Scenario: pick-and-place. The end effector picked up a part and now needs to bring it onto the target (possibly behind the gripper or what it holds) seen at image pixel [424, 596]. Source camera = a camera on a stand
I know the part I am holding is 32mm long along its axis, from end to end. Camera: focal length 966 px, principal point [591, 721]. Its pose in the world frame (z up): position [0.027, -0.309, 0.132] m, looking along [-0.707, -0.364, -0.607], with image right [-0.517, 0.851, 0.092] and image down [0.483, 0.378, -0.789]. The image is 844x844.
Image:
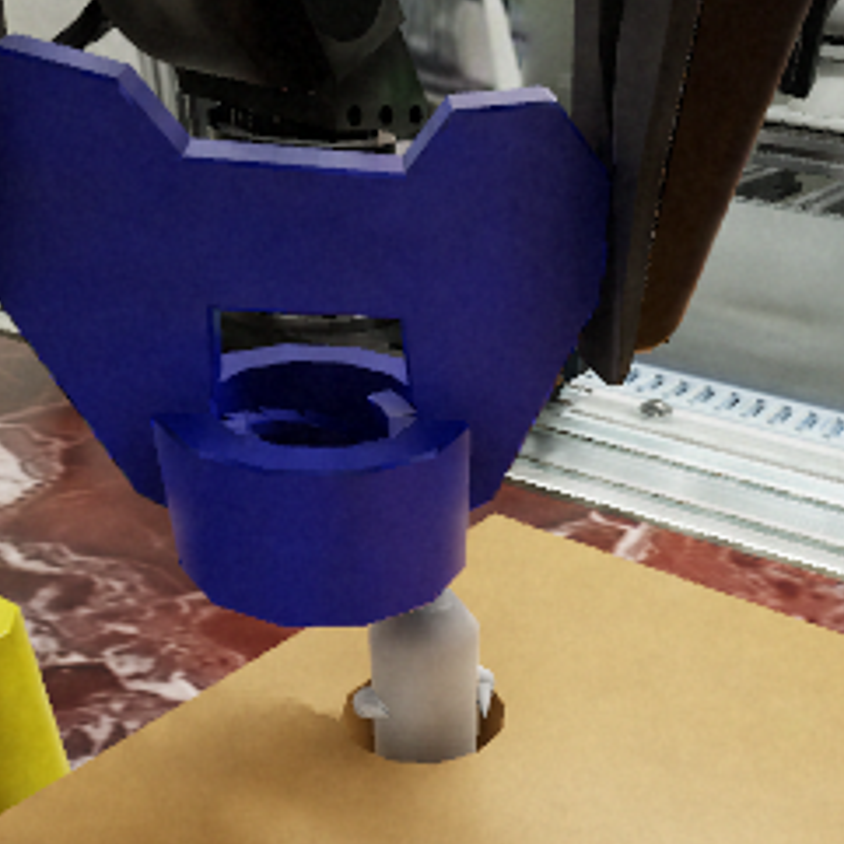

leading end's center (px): [328, 552]
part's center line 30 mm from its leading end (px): [293, 106]
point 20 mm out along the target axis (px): [420, 347]
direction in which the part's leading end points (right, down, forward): [-0.11, 0.75, 0.65]
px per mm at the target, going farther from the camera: 6.3
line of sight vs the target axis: 59°
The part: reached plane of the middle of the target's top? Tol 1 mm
no
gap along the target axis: 4 mm
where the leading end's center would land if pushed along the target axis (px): [332, 595]
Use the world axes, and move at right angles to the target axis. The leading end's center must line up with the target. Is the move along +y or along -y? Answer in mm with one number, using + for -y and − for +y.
-6
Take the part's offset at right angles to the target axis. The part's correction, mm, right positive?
7 mm
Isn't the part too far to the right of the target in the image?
No
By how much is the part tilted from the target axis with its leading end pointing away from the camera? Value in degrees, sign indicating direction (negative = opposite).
4
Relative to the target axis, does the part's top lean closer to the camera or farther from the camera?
closer
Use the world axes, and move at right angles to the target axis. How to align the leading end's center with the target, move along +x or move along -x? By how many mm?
-x, 5 mm
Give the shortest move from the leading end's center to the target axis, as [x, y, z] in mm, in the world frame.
[-4.7, 5.7, 0.0]
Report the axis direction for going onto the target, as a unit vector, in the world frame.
[0.00, 0.00, -1.00]
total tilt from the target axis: 4°
